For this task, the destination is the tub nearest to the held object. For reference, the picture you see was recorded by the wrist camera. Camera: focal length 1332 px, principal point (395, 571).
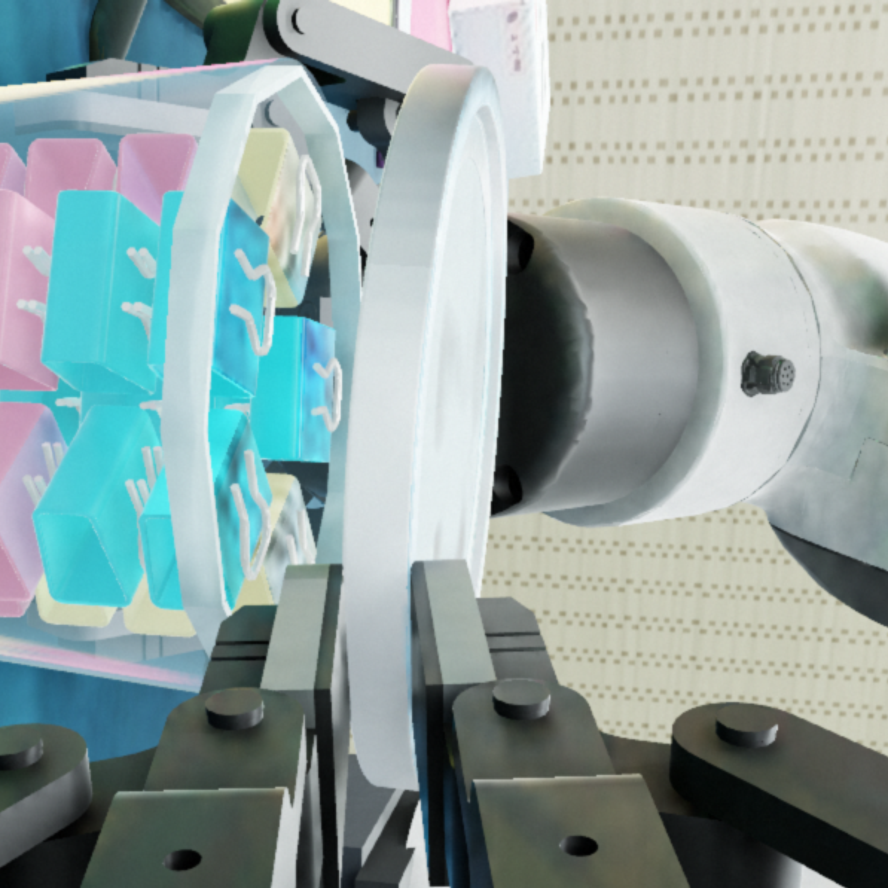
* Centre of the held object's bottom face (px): (414, 435)
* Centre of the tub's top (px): (304, 392)
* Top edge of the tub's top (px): (313, 75)
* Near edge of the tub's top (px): (203, 383)
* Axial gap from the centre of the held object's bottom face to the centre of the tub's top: 19 mm
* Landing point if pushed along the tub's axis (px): (290, 430)
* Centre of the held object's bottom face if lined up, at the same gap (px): (424, 396)
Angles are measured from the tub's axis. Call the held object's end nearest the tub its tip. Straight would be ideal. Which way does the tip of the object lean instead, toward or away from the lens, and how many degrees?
Toward the lens, 2°
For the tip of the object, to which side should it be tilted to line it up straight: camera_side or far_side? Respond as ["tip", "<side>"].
["tip", "far_side"]
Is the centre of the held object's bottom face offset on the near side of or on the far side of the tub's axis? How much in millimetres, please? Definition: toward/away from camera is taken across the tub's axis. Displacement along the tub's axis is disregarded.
7 mm to the near side
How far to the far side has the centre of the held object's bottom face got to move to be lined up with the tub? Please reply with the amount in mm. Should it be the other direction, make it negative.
7
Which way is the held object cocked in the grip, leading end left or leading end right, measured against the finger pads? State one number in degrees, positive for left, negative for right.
78
